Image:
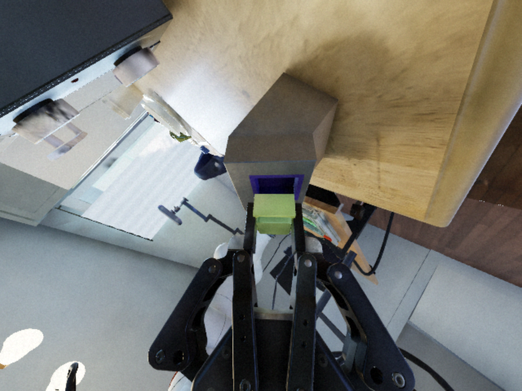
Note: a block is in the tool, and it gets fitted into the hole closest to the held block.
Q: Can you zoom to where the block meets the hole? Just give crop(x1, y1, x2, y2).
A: crop(230, 150, 330, 250)
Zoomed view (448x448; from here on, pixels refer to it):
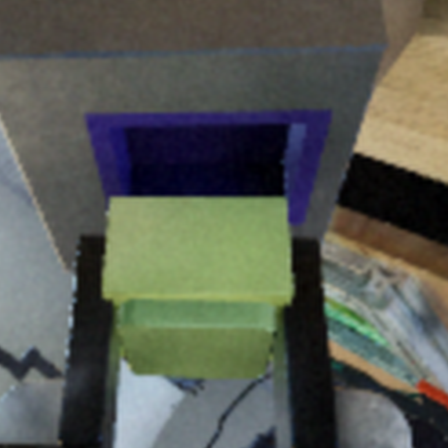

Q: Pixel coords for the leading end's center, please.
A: x=197, y=239

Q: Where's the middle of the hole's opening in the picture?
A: x=206, y=175

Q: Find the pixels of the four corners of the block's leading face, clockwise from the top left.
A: x=109, y=195, x=286, y=196, x=271, y=276, x=124, y=274

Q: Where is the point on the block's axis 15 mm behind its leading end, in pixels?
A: x=196, y=309

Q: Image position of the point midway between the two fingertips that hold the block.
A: x=197, y=255

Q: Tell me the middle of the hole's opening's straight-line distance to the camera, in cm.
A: 14.7 cm

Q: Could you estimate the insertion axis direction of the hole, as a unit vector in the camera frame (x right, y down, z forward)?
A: [0.04, -0.88, 0.48]

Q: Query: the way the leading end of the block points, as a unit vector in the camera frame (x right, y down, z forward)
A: [0.05, -0.85, 0.53]

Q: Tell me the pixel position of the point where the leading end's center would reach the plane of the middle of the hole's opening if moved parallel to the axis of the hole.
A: x=197, y=180

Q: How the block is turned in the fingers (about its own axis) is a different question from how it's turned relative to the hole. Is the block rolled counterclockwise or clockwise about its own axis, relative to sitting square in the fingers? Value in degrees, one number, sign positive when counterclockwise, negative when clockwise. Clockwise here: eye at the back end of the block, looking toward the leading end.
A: 0.7

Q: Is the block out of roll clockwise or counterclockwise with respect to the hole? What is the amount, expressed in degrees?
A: 0.6° clockwise

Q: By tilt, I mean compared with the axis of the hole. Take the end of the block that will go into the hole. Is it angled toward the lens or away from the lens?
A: Away from the lens
